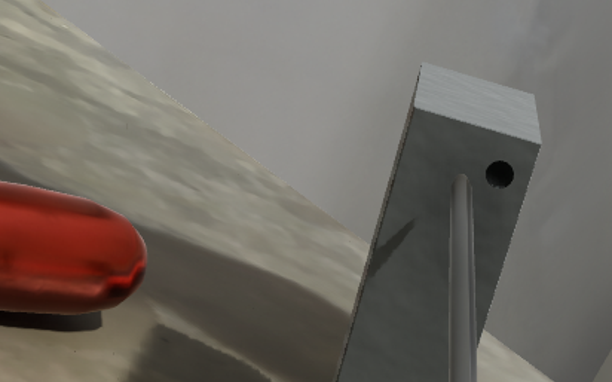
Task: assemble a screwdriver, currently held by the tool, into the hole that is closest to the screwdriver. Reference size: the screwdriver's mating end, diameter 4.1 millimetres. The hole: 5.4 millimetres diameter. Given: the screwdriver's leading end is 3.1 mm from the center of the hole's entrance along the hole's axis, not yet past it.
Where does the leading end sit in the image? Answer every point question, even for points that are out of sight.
(461, 176)
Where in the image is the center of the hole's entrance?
(499, 174)
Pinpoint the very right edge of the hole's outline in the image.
(514, 174)
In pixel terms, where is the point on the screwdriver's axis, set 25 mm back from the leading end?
(461, 229)
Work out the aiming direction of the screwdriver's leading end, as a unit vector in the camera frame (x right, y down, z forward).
[-0.01, -0.49, 0.87]
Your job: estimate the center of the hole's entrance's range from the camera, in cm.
31.0 cm
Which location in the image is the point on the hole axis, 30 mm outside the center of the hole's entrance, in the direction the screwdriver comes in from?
(501, 216)
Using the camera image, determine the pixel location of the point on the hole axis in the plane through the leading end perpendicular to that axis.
(499, 178)
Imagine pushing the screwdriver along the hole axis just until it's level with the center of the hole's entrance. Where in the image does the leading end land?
(461, 172)
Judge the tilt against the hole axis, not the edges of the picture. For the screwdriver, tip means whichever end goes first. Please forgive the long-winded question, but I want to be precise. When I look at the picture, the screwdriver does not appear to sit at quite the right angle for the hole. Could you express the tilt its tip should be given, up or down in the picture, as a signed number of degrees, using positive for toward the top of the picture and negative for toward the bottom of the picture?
-8°
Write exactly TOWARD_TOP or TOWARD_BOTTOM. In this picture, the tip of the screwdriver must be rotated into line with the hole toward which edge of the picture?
TOWARD_BOTTOM
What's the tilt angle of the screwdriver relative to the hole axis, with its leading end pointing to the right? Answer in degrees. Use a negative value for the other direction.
-1
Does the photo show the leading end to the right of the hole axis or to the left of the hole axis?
left
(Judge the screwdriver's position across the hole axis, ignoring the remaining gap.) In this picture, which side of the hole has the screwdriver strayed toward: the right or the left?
It has strayed toward the left.
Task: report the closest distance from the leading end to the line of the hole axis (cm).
0.7 cm
